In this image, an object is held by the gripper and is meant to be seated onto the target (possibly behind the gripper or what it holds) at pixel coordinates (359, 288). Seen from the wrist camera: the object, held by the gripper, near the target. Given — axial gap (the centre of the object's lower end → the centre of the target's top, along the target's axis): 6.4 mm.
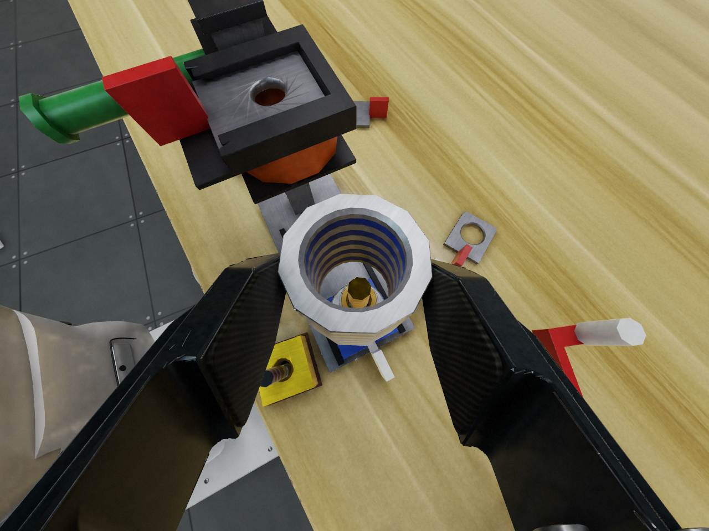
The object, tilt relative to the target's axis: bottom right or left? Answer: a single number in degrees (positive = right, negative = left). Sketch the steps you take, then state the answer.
Bottom at [354, 294]
30 mm back along its center line: [355, 271]
If it were straight, that would be at [353, 277]
The difference has a component of 1.4 px right
At about 2.81 px/mm, that's 1.4 / 2.81 = 0.5 mm
Its back end leans asin(0.5 / 30) = 1° that way, so its bottom points left
=> -1
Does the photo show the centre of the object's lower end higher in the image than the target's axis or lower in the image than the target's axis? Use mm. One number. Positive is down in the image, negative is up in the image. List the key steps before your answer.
Bottom at [354, 294], target at [359, 288]
Gap along the axis ≈ 6.4 mm
Pushed straight on, it lands at [354, 296]
Its miss has a component of 8.0 px down in the image
Scale that way ≈ 1.98 px/mm
Offset = 8.0 / 1.98 = 4.0 mm
=> 4.0
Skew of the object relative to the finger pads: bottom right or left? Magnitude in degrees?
1° right
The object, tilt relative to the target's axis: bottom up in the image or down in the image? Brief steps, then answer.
Bottom at [354, 294]
30 mm back along its center line: [355, 271]
If it were straight, that would be at [353, 277]
The difference has a component of 6.3 px up in the image
At about 2.71 px/mm, that's 6.3 / 2.71 = 2.3 mm
Its back end leans asin(2.3 / 30) = 4° that way, so its bottom points down in the image
=> down
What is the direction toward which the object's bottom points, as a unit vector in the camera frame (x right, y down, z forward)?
[-0.01, 0.38, 0.93]
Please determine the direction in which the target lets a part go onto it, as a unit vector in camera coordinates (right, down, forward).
[0.00, 0.30, 0.95]
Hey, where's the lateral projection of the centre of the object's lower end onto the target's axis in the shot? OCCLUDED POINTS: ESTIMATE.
[359, 285]
